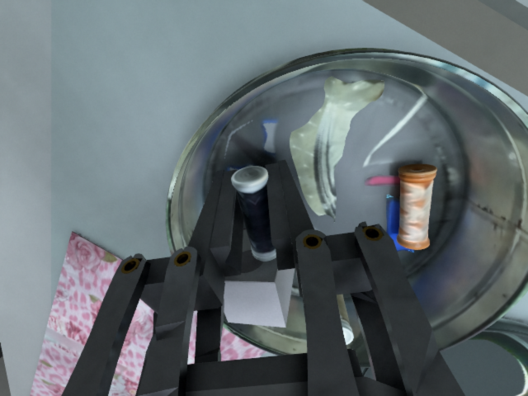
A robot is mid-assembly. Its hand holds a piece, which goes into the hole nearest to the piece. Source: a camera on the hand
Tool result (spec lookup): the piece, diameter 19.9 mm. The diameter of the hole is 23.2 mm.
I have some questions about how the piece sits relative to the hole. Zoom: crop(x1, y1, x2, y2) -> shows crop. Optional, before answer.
crop(180, 110, 380, 310)
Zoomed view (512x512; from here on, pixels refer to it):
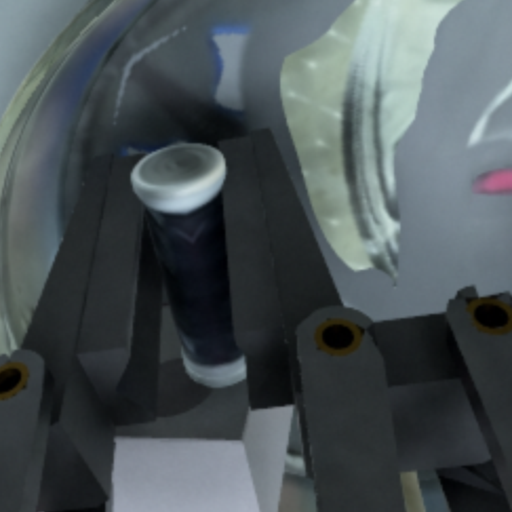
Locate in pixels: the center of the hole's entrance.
(173, 385)
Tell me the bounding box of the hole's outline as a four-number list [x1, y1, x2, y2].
[130, 357, 215, 417]
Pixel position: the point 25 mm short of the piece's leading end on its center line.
(205, 286)
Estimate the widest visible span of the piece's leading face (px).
76
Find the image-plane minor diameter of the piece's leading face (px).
57
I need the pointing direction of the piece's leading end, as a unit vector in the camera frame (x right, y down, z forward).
[0.17, 0.81, 0.57]
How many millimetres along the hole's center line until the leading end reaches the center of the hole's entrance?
5 mm
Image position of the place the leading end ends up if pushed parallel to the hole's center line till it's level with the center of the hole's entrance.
(225, 371)
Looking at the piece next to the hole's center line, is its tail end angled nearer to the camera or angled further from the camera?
nearer
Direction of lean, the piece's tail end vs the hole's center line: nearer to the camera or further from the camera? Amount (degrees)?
12.3 degrees nearer
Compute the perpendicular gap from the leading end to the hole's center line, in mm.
14
